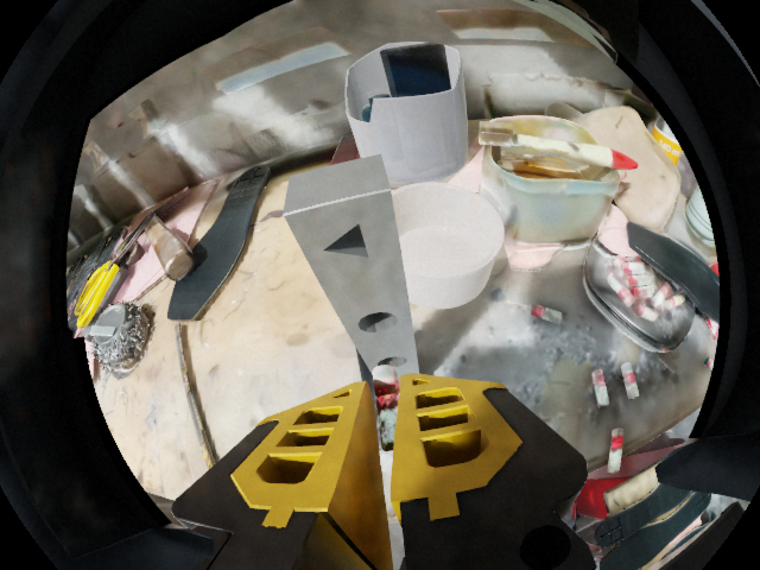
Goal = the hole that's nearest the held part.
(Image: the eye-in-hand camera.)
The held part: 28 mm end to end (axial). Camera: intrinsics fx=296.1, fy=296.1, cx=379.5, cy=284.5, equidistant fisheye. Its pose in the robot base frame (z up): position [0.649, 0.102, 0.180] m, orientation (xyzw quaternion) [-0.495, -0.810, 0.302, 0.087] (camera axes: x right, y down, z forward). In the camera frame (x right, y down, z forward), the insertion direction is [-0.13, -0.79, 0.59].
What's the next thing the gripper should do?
Swing the held part's tail end 5.2° nearer to the camera, pivoting on its leading end. Shift the held part 3.8 mm nearer to the camera. Then slide it straight in.
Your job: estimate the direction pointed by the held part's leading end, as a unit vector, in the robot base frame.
[-0.80, -0.59, 0.09]
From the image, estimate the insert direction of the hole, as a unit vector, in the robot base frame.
[-0.79, -0.61, 0.00]
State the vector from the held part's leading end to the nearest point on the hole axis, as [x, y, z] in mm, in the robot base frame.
[-0.3, 0.4, 3.8]
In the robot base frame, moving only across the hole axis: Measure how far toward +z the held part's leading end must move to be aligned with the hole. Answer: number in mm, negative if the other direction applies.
+3.8
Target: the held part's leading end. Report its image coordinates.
[384, 367]
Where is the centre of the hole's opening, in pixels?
[378, 322]
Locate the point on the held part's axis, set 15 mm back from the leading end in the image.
[390, 410]
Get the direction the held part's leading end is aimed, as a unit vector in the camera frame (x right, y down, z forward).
[-0.12, -0.85, 0.52]
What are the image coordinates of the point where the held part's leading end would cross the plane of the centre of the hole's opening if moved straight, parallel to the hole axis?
[378, 328]
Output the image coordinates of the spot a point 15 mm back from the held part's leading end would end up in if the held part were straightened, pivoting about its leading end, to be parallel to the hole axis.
[390, 409]
